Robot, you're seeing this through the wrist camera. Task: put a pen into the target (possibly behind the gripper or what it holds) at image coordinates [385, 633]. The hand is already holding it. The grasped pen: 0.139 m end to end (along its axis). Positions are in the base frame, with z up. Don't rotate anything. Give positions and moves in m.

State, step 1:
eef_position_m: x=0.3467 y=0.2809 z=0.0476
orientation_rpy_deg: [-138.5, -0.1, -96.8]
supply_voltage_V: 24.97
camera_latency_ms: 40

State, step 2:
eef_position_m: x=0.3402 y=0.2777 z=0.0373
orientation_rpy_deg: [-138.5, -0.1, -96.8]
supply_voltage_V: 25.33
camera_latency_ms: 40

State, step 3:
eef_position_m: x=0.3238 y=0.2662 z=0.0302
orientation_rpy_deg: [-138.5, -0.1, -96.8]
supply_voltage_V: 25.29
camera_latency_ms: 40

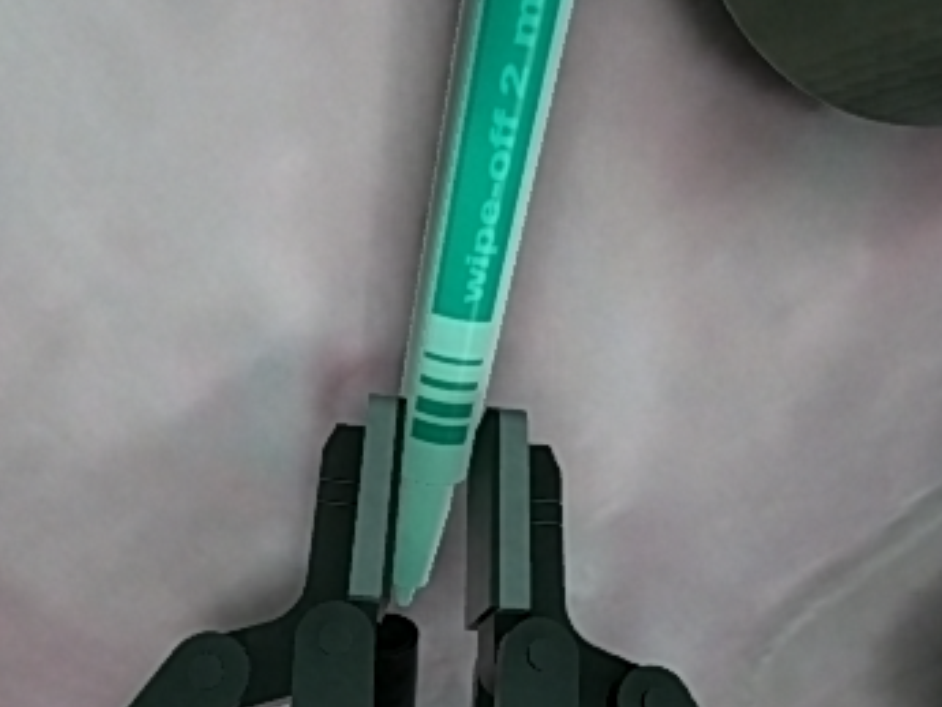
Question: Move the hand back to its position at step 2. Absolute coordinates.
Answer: x=0.3402 y=0.2777 z=0.0373
